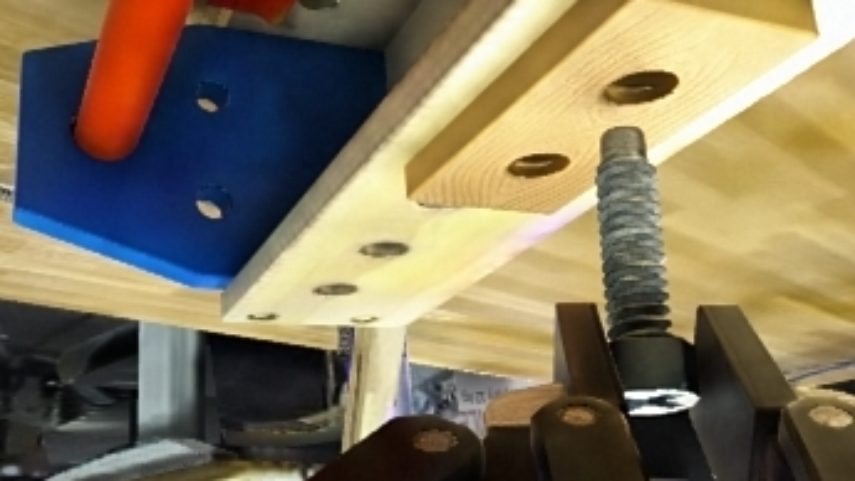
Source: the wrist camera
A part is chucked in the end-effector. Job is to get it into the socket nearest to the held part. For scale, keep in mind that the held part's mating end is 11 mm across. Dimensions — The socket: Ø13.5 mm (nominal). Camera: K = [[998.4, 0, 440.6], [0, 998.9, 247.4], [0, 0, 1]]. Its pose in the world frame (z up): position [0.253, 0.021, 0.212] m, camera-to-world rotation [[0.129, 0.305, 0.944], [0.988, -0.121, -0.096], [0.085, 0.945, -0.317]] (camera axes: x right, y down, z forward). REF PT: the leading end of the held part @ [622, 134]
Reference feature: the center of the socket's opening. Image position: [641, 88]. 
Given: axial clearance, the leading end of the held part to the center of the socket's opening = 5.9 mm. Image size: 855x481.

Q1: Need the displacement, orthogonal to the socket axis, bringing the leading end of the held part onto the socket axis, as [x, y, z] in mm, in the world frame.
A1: [-5.8, 4.2, 0.0]
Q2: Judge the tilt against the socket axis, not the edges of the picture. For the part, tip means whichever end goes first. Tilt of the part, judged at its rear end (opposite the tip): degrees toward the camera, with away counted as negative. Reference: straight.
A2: 3°
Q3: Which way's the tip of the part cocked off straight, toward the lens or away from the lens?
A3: Away
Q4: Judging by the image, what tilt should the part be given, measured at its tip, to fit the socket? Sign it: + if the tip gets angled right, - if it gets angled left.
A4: -3°
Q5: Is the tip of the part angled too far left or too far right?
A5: Too far right
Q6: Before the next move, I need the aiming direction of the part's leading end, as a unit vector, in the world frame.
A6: [0.05, 0.06, -1.00]
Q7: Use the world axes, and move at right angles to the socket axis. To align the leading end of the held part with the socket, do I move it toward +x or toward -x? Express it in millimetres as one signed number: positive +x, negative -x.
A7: -6
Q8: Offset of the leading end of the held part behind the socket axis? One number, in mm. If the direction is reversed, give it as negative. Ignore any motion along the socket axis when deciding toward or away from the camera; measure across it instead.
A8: +5
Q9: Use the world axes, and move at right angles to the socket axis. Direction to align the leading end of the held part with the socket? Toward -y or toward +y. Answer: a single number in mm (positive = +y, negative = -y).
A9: +4
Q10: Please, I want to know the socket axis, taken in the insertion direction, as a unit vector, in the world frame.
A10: [0.00, 0.00, -1.00]
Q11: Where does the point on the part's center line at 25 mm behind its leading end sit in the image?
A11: [633, 259]
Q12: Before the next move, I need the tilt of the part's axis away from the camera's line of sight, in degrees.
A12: 63
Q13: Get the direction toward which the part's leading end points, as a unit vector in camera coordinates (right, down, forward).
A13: [-0.02, -0.93, 0.36]
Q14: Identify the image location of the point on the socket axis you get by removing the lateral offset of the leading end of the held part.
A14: [646, 117]
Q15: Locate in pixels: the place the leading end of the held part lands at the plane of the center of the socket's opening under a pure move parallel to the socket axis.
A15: [617, 105]
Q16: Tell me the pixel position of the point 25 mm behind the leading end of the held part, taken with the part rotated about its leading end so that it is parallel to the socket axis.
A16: [641, 260]
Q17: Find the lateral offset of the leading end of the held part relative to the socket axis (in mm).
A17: 7
